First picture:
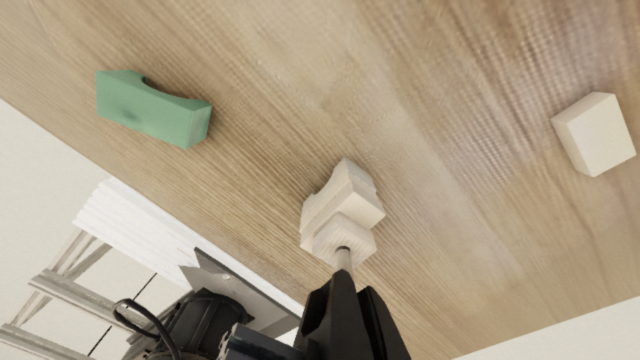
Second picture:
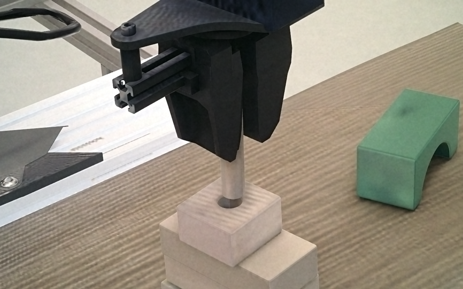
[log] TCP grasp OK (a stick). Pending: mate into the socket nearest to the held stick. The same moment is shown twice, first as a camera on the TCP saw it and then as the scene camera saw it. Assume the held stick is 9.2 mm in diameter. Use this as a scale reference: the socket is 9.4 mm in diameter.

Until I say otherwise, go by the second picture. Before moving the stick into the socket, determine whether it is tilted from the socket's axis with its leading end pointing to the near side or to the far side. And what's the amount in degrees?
Far side, 0.9 degrees

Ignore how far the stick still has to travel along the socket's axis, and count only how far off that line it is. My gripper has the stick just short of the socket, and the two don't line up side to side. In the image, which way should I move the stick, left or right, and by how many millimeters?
Left, 1.6 mm

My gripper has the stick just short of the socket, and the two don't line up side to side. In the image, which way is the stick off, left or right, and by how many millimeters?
Right, 1.6 mm

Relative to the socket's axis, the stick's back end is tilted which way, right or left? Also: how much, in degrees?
Right, 1.0 degrees

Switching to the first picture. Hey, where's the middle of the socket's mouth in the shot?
(343,251)

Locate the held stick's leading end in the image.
(343,254)

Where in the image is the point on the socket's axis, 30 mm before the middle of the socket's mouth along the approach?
(346,296)

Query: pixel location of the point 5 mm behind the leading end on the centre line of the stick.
(343,260)

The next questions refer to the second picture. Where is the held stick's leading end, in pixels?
(233,192)

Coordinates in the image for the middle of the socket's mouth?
(229,200)

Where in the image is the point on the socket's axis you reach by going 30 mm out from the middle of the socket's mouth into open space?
(225,135)

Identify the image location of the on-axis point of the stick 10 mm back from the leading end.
(232,171)

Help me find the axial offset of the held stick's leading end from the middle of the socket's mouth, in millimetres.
3.4 mm

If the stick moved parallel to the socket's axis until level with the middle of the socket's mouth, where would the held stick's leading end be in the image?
(233,200)

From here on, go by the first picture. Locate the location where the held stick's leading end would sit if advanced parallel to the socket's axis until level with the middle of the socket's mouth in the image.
(342,250)
